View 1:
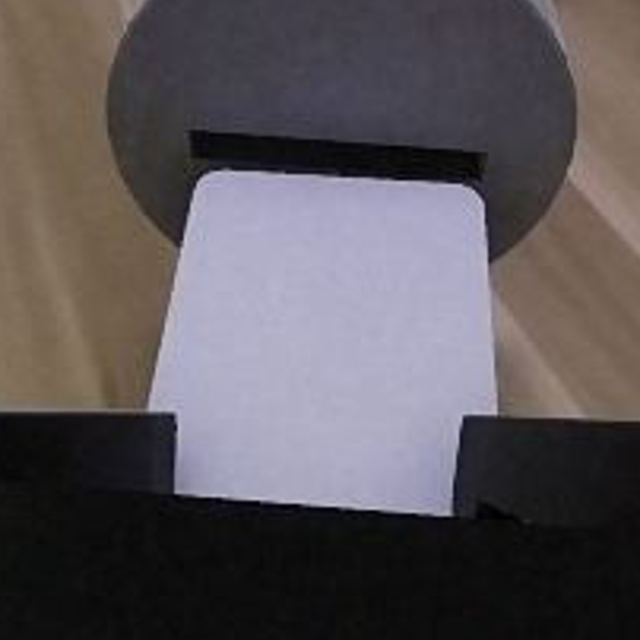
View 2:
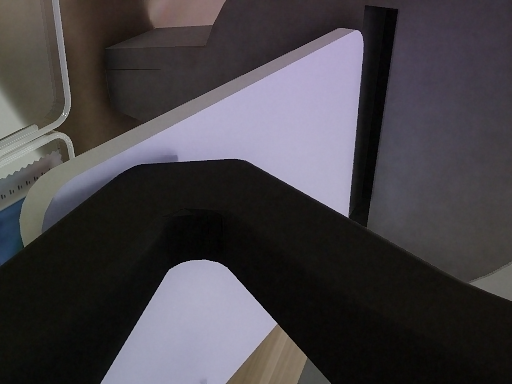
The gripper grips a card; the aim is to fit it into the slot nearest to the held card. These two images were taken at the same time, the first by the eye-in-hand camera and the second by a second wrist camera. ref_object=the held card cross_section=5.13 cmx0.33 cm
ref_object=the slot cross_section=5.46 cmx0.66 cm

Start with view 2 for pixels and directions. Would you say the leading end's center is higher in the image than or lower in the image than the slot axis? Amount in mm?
0.8 mm lower
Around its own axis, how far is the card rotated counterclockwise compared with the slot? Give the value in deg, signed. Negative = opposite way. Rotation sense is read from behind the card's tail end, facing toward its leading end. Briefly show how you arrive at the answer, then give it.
Across its leading end, its midline runs from (340, 143) to (354, 146)
Matched to the slot, that would run from (340, 143) to (354, 147)
So it's rolled about 2° counterclockwise
So: +2
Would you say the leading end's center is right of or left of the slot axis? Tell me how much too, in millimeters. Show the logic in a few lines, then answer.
Leading end at (347, 145), slot at (365, 134)
Gap along the axis ≈ 5.2 mm
Pushed straight in, it lands at (354, 135)
Its miss has a component of 10.0 px left
Scale that way ≈ 4.46 px/mm
Offset = 10.0 / 4.46 = 2.2 mm
So: 2.2 mm left
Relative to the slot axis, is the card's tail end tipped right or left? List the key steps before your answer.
Leading end at (347, 145)
50 mm back along its center line: (205, 267)
If it were straight, that would be at (238, 281)
The difference has a component of 35.9 px left
At about 6.21 px/mm, that's 35.9 / 6.21 = 5.8 mm
Its tail end leans asin(5.8 / 50) = 7° that way, so its leading end points right
So: Left
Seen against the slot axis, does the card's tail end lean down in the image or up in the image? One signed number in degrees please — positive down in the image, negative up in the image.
0
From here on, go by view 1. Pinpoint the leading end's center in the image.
(339, 183)
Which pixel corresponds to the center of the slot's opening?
(337, 155)
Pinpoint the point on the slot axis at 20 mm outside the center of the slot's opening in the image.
(331, 230)
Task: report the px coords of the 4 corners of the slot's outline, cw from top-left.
(188, 129), (488, 152), (481, 180), (191, 158)
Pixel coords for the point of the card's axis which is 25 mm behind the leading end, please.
(331, 295)
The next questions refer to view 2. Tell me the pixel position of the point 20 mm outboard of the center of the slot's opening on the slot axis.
(334, 174)
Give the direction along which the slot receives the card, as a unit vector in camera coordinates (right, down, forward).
[0.44, -0.46, 0.77]
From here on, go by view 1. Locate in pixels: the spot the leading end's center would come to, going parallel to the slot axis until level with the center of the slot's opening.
(340, 165)
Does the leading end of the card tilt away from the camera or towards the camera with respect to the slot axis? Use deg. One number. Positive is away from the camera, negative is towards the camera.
-7
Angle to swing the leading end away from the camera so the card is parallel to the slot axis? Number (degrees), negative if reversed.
+7
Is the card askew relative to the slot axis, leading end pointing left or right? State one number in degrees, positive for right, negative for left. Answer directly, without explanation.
0
